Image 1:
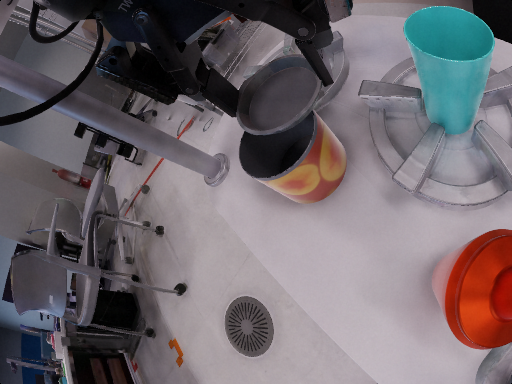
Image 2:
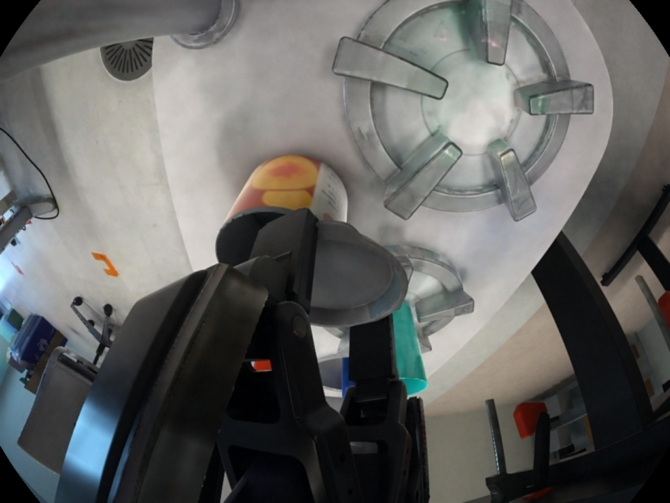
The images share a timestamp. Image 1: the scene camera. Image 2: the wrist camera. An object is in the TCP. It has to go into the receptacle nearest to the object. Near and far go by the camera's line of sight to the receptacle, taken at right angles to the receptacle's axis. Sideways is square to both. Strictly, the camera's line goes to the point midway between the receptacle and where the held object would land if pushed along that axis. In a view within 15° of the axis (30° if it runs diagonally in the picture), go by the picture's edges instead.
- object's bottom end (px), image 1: x=282, y=97
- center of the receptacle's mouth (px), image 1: x=272, y=135
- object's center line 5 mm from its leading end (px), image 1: x=278, y=93
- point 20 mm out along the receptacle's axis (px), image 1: x=253, y=119
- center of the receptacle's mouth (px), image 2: x=276, y=265
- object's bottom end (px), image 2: x=330, y=274
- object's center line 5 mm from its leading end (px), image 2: x=329, y=283
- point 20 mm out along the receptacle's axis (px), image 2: x=267, y=299
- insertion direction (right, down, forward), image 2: [0.05, -0.68, 0.73]
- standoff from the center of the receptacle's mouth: 6.4 mm
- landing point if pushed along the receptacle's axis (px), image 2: x=331, y=264
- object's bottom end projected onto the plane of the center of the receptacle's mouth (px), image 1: x=287, y=103

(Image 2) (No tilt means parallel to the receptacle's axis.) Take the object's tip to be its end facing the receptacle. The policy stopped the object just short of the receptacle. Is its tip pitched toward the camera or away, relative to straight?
Its tip is pitched toward the camera.

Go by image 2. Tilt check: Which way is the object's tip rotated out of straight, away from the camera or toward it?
The tip is rotated 4° toward the camera.

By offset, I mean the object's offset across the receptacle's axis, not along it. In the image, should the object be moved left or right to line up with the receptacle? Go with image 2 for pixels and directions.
Left

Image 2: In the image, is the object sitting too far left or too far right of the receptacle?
Right

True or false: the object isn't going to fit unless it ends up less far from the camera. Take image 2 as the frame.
False

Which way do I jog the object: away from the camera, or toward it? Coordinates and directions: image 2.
away
